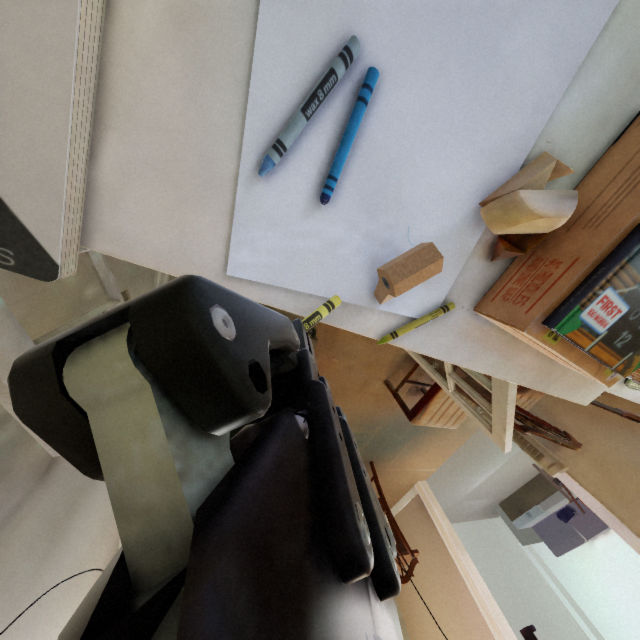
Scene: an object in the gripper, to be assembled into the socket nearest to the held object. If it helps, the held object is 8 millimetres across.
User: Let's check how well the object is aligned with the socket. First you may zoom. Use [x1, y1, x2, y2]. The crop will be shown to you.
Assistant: [280, 230, 410, 360]
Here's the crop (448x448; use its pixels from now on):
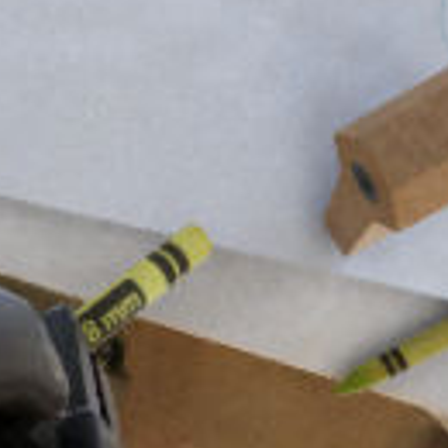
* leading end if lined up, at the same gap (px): (215, 267)
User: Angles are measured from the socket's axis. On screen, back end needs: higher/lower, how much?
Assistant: Higher, 8°
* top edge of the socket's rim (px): (354, 164)
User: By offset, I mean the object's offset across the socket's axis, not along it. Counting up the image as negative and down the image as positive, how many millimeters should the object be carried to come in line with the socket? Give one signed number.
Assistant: +7.1 mm
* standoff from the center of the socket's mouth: 36.2 mm
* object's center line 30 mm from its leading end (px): (96, 321)
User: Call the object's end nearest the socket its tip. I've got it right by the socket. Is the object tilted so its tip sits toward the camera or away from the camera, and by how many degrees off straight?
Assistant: Tip away from the camera, 27°
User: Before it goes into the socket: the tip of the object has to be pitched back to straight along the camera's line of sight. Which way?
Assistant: Toward the lens
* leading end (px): (198, 239)
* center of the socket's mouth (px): (364, 182)
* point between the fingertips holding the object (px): (37, 364)
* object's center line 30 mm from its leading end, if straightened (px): (78, 308)
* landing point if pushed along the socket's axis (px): (347, 153)
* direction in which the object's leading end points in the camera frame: [0.71, -0.58, 0.39]
